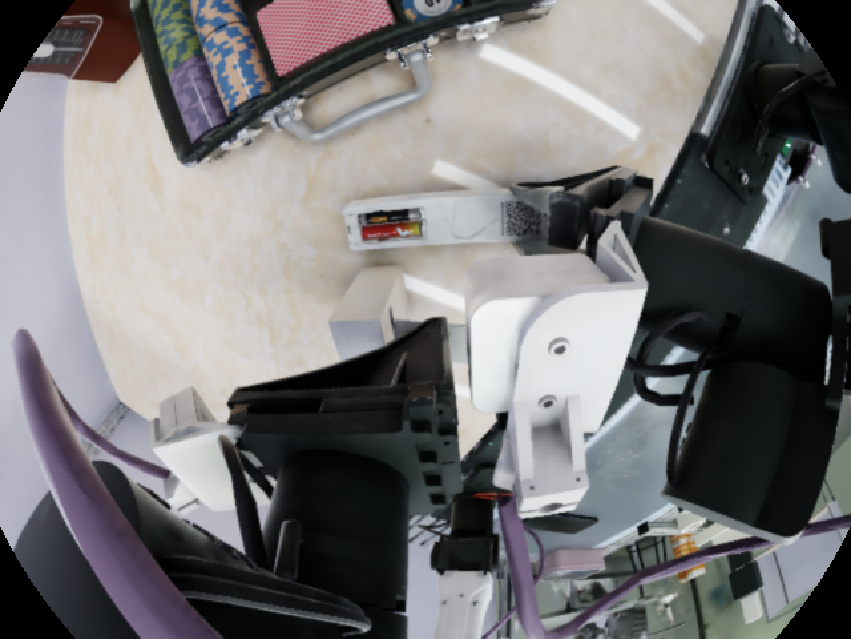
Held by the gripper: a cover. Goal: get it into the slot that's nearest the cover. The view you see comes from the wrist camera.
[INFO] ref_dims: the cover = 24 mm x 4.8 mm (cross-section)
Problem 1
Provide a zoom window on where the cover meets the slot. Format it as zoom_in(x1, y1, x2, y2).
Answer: zoom_in(310, 240, 480, 410)
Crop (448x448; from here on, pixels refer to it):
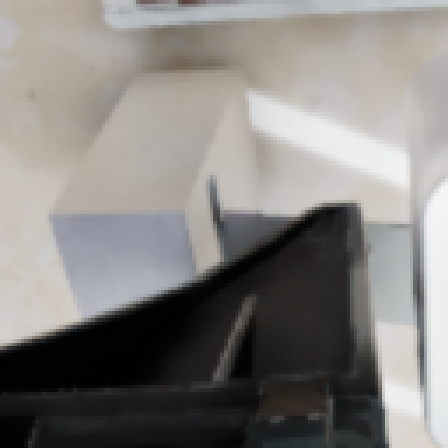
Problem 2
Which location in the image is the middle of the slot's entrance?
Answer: (218, 220)
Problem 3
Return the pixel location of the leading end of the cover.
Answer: (226, 255)
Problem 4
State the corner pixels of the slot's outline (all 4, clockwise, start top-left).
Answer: (213, 169), (228, 252), (223, 270), (207, 185)
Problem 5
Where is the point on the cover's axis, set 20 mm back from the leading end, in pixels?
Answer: (301, 263)
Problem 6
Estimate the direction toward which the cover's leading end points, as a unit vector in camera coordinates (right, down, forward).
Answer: [-0.94, -0.07, 0.34]
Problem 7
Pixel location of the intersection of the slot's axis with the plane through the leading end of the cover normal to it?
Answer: (240, 220)
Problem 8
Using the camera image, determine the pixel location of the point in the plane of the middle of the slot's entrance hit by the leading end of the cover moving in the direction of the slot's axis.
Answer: (203, 255)
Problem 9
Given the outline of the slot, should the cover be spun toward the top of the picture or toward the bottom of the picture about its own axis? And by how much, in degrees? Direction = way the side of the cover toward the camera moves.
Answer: down, 21°
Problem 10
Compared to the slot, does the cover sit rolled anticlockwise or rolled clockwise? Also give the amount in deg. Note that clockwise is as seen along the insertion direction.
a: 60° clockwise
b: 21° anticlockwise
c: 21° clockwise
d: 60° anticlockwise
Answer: c
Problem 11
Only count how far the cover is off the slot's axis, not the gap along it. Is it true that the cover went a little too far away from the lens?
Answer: No
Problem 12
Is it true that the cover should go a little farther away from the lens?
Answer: Yes
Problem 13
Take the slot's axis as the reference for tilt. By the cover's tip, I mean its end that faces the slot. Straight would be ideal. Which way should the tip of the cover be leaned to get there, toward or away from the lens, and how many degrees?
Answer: Toward the lens, 11°
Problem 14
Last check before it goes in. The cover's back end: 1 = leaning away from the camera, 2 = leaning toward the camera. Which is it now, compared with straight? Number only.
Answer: 2
